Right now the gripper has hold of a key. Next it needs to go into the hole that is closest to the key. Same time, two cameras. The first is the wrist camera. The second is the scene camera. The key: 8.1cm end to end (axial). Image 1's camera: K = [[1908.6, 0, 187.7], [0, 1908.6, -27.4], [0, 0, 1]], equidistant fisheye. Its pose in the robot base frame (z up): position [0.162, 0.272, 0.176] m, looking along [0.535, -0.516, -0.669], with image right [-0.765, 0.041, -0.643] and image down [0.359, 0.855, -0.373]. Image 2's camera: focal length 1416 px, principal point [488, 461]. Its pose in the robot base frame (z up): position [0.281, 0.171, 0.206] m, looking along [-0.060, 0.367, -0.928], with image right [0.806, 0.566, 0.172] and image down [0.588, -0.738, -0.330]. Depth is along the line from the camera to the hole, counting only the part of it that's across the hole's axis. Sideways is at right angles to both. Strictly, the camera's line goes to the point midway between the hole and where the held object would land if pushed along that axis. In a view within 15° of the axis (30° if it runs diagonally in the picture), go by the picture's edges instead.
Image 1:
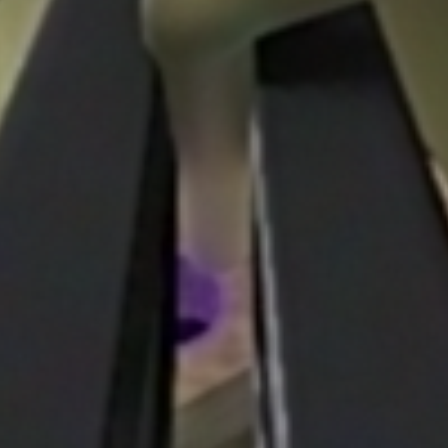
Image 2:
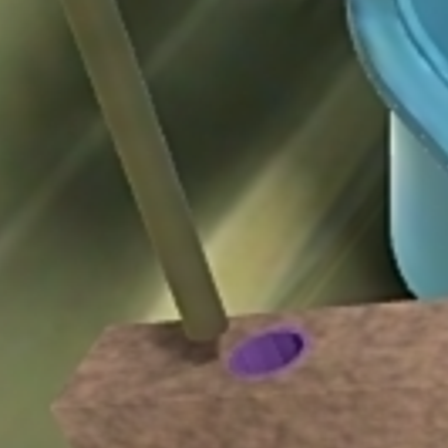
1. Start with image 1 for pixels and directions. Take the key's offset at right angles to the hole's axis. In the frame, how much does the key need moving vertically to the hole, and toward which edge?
3 mm, toward the bottom edge
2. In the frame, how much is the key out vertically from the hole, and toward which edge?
3 mm, toward the top edge
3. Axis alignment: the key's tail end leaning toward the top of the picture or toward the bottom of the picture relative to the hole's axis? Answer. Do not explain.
Down
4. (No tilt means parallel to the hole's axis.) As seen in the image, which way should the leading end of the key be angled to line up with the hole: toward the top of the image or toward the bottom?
bottom
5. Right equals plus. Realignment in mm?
-4 mm
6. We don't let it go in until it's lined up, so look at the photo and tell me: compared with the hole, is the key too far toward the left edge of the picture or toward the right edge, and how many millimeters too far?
Toward the right edge, 4 mm
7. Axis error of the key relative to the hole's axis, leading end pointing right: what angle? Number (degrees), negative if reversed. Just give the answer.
-1
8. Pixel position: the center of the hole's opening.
[172, 300]
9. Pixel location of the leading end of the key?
[219, 244]
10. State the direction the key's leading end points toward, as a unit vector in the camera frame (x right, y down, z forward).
[0.02, 0.28, 0.96]
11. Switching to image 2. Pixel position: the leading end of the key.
[208, 330]
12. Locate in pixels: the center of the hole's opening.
[269, 352]
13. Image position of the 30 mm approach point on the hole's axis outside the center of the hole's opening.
[157, 81]
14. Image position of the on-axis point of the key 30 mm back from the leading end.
[101, 43]
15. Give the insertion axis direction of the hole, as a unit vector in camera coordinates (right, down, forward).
[0.24, 0.75, 0.61]
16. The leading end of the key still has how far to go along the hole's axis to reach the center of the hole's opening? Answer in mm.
4 mm
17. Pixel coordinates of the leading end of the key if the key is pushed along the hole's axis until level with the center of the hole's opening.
[222, 362]
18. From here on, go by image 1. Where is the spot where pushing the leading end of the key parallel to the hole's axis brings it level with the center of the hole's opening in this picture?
[220, 255]
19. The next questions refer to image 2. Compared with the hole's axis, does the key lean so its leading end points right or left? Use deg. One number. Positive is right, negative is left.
-3
